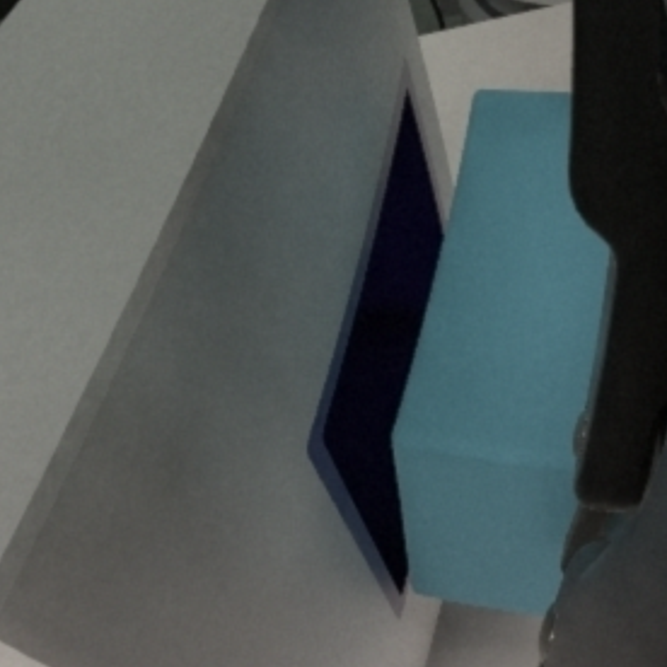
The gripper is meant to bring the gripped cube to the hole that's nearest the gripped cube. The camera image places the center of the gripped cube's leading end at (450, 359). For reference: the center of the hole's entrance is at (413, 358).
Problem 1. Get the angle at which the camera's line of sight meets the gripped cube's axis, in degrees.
83 degrees

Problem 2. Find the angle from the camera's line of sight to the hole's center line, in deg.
77 degrees

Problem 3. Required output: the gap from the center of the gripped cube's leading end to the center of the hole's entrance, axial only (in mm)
6 mm

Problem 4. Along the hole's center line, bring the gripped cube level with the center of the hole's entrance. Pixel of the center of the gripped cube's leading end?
(412, 358)

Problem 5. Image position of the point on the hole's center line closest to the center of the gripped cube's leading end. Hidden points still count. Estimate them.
(451, 359)

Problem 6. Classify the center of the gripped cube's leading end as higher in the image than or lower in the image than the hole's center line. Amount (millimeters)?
0 mm

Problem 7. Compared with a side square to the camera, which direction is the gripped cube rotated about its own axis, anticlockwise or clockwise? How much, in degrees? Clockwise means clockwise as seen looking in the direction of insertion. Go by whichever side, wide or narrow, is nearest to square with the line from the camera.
Clockwise, 32 degrees

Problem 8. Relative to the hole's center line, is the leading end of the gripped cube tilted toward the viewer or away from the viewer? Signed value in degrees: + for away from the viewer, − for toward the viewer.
-3

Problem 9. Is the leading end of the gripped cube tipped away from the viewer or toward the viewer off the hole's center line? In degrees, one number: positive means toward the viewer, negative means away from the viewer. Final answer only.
3
